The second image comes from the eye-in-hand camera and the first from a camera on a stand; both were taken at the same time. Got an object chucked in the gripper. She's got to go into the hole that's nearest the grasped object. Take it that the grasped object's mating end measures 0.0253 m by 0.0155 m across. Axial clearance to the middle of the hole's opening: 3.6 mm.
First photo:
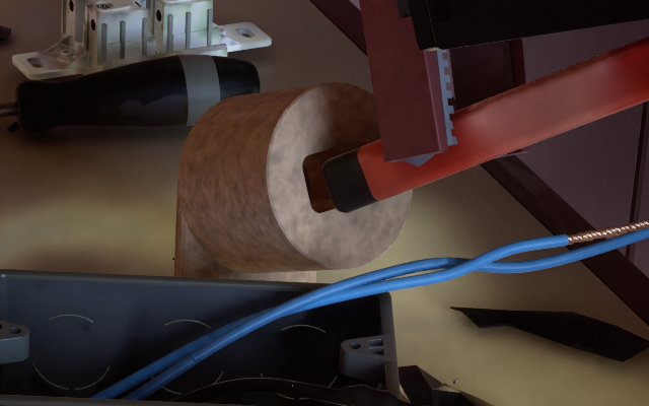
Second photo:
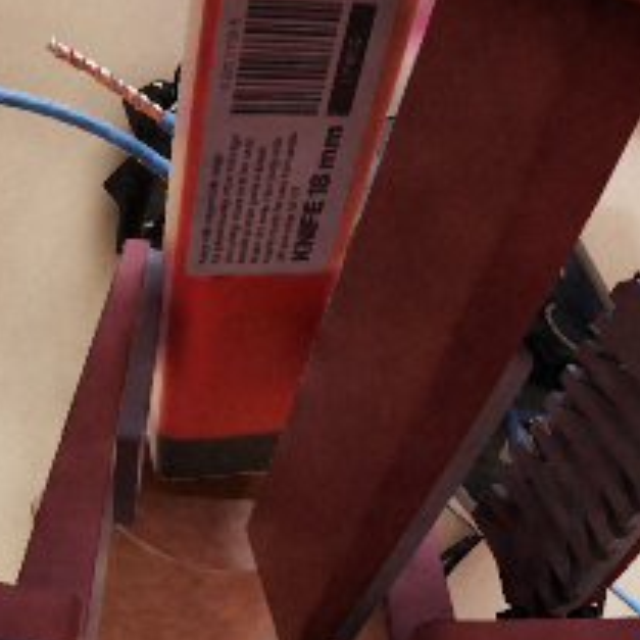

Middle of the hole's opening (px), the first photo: [342, 175]
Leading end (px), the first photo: [352, 181]
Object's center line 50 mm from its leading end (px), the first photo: [489, 127]
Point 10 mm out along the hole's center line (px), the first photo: [365, 173]
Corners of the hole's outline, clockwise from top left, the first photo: [300, 157], [371, 136], [384, 192], [313, 215]
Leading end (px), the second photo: [212, 449]
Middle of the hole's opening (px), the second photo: [209, 468]
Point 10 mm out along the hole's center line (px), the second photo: [223, 432]
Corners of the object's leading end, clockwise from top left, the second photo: [147, 423], [264, 415], [280, 474], [156, 485]
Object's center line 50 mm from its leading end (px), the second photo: [249, 264]
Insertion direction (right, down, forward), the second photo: [-0.32, 0.82, 0.47]
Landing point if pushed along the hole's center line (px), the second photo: [207, 461]
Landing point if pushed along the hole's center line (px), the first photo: [344, 181]
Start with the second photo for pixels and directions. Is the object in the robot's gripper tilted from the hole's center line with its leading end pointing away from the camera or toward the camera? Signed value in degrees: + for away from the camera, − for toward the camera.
14.7
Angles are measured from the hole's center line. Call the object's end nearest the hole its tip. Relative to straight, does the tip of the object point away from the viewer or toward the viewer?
away
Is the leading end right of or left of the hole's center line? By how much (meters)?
Left, 0.0008 m
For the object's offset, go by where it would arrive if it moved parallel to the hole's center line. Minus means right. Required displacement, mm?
-0.8 mm
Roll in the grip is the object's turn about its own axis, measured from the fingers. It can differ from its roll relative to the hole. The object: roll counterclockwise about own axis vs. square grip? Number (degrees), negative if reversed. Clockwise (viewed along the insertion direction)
13.1
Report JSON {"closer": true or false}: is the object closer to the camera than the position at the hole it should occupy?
{"closer": false}
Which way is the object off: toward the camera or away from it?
Away from the camera, 1.6 mm.
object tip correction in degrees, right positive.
-6.1
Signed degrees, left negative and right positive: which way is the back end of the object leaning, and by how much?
-6.1°
